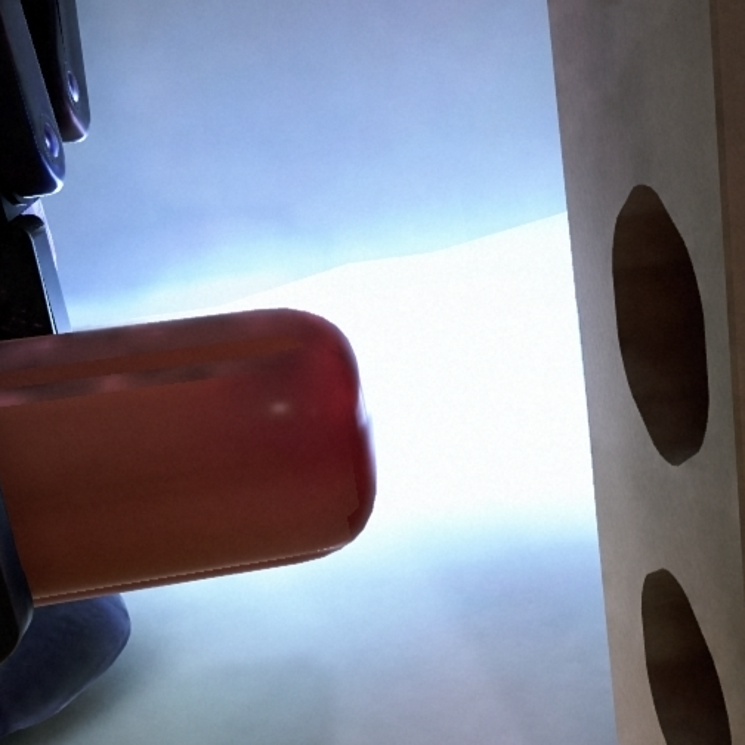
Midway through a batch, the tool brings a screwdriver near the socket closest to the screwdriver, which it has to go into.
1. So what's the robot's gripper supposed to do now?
Swing the screwdriver's back end 3 degrees toward the camera, pivoting on its leading end. Move the screwdriver 5.8 mm up in the image and 1.8 mm toward the camera. Then push it straight in.
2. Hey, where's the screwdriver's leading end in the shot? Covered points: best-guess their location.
(374, 422)
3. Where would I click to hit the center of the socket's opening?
(655, 327)
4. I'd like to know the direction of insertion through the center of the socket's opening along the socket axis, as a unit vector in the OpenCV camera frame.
[0.96, -0.15, 0.22]
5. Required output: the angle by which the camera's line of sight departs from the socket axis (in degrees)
72 degrees
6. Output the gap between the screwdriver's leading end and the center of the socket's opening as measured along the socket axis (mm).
34.4 mm
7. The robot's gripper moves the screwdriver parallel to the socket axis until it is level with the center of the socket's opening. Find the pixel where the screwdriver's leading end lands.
(658, 375)
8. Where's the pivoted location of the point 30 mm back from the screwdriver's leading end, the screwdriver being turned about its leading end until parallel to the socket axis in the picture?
(97, 469)
